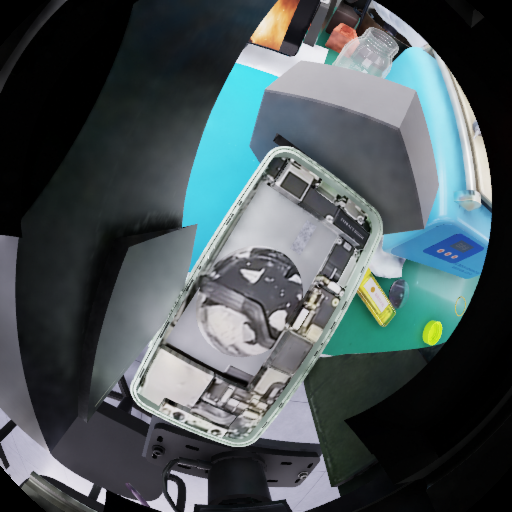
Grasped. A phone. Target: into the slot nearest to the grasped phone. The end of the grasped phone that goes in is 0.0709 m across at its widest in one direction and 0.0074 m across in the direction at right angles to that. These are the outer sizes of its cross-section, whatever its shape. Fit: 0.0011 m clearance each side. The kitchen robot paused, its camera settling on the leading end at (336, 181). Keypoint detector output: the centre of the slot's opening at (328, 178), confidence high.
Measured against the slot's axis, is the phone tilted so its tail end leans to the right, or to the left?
Right
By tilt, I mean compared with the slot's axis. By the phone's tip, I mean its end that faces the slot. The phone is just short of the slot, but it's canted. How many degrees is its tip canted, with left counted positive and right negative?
+4°
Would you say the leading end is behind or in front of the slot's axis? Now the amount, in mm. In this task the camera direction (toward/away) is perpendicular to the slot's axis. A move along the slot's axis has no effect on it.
In front, 8.5 mm
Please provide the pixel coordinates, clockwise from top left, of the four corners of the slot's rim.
(276, 132), (379, 219), (369, 221), (272, 141)
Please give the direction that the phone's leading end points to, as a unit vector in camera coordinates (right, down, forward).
[0.52, -0.85, 0.10]
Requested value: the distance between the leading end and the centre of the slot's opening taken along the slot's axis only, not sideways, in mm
3.9 mm
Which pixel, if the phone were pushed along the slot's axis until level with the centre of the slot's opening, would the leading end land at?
(340, 176)
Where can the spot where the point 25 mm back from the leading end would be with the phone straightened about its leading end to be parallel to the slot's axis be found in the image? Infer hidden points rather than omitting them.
(311, 219)
